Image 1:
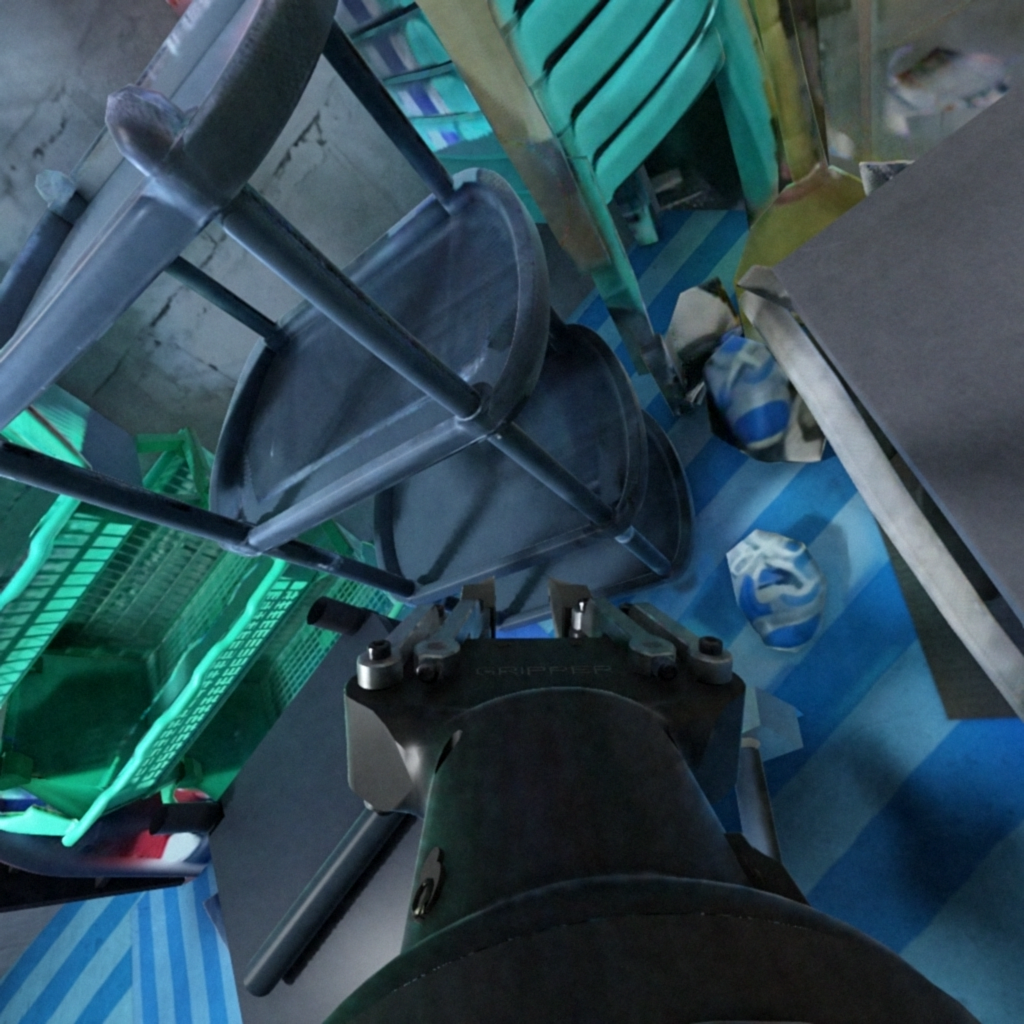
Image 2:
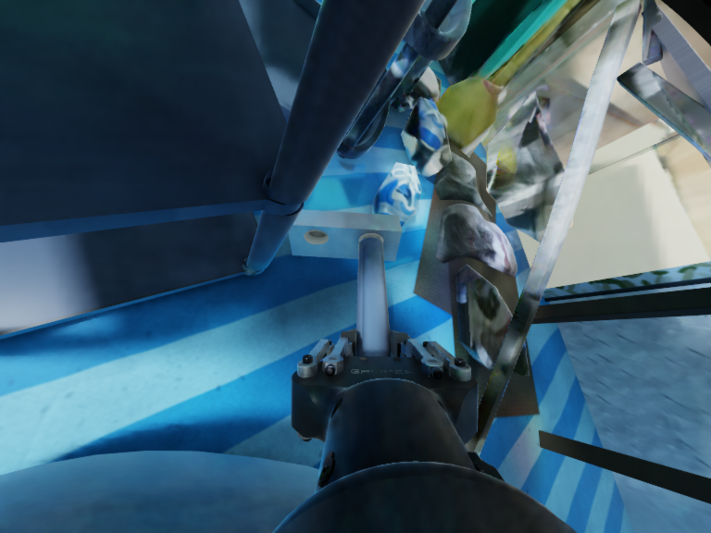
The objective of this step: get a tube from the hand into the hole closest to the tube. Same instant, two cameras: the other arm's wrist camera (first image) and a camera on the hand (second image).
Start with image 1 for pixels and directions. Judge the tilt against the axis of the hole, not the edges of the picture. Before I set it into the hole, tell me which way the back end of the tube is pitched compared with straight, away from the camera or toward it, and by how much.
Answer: Away from the camera by 3°
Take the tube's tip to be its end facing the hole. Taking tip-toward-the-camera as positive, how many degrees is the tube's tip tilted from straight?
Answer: 3 degrees
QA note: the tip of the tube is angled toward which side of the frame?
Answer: Left
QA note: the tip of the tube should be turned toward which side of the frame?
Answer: Right
